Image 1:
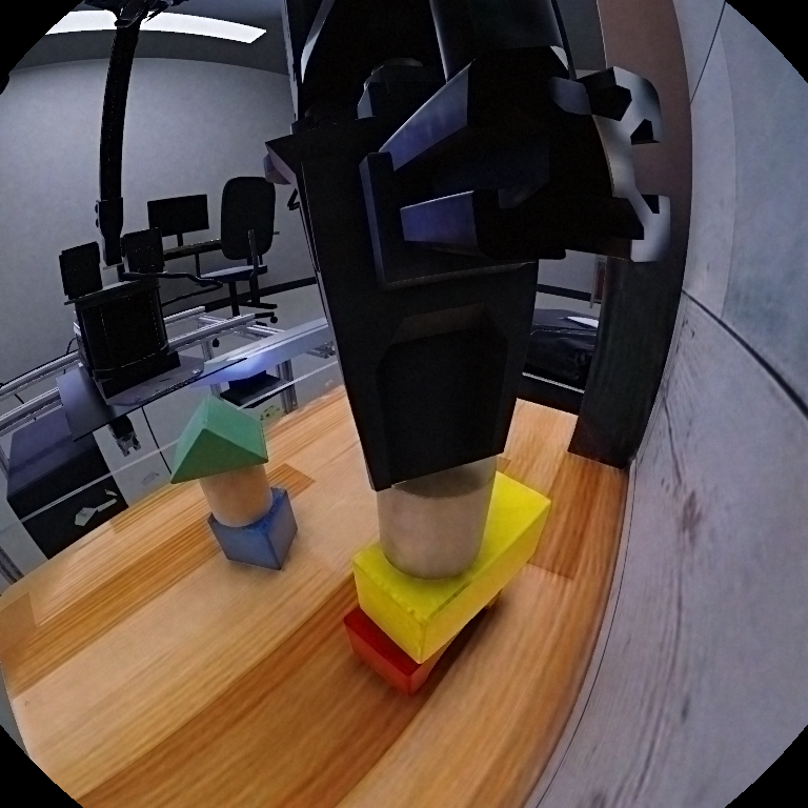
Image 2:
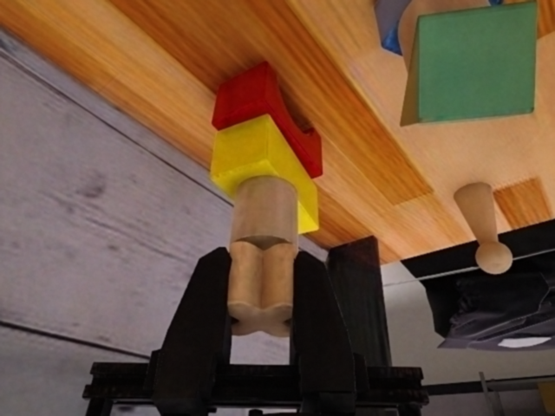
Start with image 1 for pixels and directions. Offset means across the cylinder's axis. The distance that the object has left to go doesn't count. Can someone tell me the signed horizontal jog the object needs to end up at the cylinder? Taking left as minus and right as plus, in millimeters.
+2.9 mm
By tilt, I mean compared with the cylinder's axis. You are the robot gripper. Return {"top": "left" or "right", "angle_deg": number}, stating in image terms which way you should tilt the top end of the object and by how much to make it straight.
{"top": "right", "angle_deg": 8}
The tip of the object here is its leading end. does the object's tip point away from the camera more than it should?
yes
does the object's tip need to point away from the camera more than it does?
no
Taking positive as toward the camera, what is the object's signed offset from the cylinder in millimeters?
+1.1 mm
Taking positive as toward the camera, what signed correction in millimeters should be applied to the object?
-1.1 mm
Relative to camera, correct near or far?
Far
